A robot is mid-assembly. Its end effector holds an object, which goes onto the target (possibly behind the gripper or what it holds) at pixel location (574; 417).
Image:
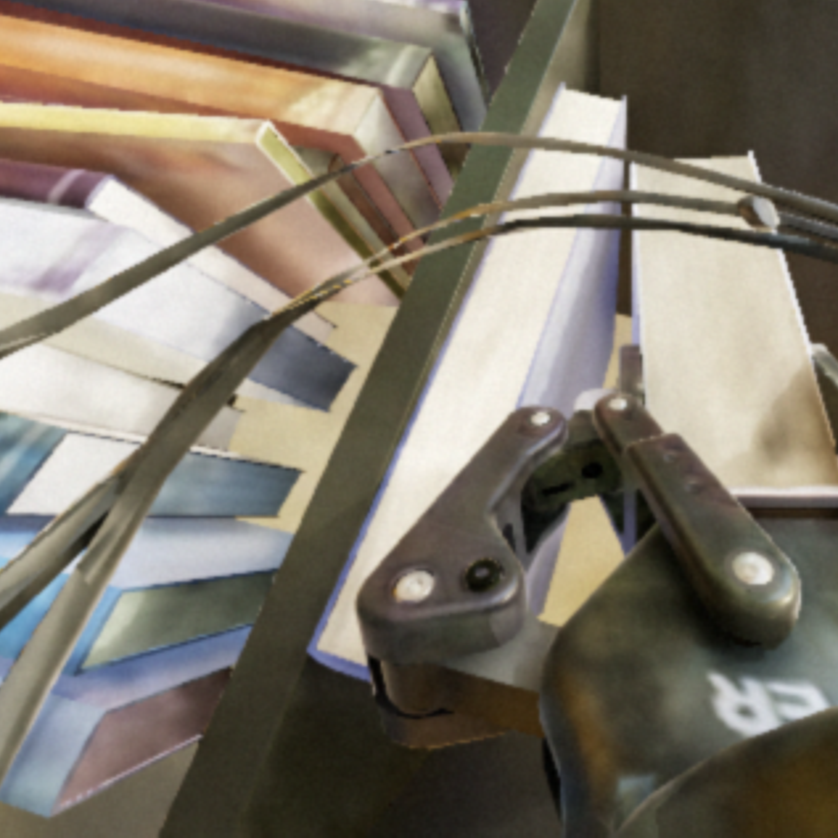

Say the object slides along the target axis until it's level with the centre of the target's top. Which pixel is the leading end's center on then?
(561, 456)
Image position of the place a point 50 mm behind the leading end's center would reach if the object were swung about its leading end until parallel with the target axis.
(739, 502)
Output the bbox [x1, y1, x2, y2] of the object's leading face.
[631, 151, 663, 785]
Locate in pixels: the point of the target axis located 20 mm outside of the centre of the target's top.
(610, 426)
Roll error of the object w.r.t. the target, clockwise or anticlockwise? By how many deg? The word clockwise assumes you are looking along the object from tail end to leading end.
clockwise, 9 degrees
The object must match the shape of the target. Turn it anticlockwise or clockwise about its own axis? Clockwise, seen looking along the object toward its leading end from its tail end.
anticlockwise
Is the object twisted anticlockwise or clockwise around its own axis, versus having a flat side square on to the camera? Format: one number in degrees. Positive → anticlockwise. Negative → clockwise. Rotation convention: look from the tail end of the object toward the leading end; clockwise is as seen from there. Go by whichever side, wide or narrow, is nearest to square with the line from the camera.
-19
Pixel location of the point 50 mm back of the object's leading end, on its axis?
(740, 474)
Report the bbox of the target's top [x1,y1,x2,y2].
[423, 91, 627, 692]
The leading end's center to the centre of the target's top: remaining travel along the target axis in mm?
40 mm
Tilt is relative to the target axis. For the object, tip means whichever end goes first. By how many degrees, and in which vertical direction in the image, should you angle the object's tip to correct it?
15° up
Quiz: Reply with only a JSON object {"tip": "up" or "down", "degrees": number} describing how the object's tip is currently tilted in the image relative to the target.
{"tip": "down", "degrees": 15}
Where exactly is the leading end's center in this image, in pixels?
(638, 476)
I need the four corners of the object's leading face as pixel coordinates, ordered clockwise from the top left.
(631, 151), (663, 785), (644, 725), (632, 403)
